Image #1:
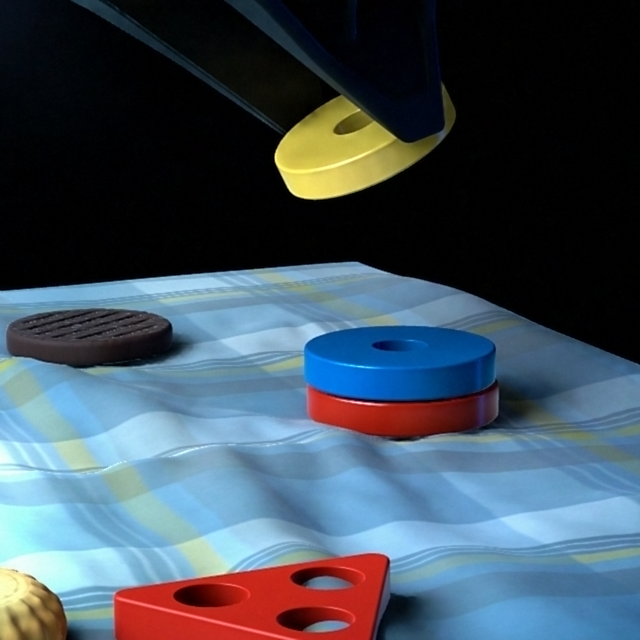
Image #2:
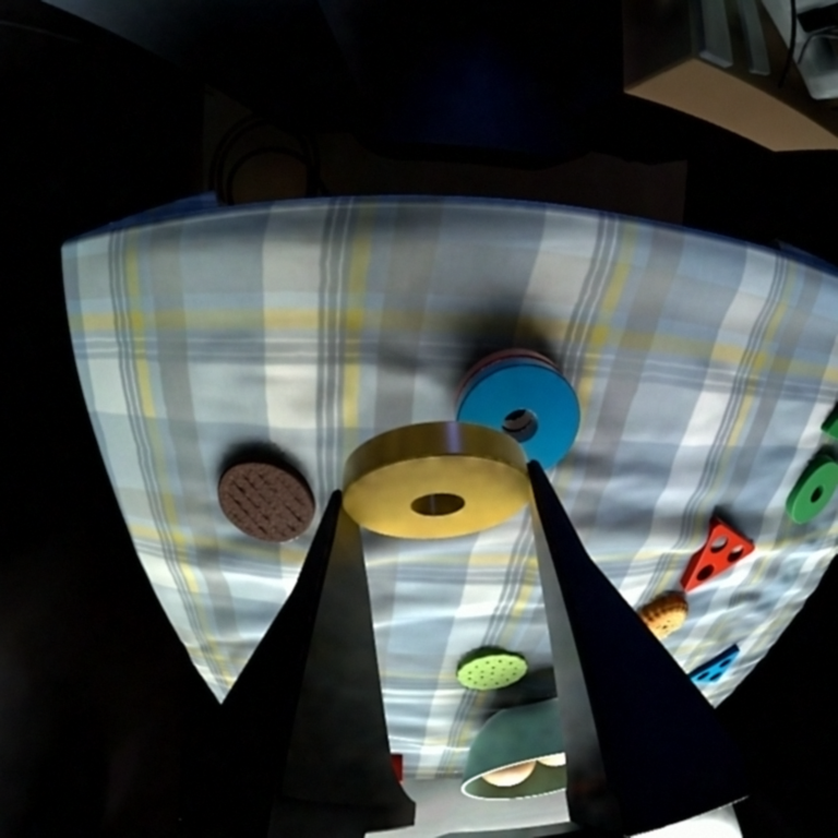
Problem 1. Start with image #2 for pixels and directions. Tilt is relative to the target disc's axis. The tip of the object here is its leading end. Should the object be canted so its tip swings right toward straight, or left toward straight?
Left

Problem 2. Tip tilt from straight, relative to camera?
27° toward the camera.

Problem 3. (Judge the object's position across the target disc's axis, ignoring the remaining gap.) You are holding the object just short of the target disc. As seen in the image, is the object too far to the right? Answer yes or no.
No

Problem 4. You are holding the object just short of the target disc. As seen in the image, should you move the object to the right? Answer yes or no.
Yes

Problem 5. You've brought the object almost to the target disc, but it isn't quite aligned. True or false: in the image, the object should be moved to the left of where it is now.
False

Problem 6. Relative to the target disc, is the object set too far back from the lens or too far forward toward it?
Too far forward toward the lens, 17.7 mm.

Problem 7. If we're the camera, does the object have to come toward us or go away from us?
away from us

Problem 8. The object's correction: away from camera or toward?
Away from the camera.
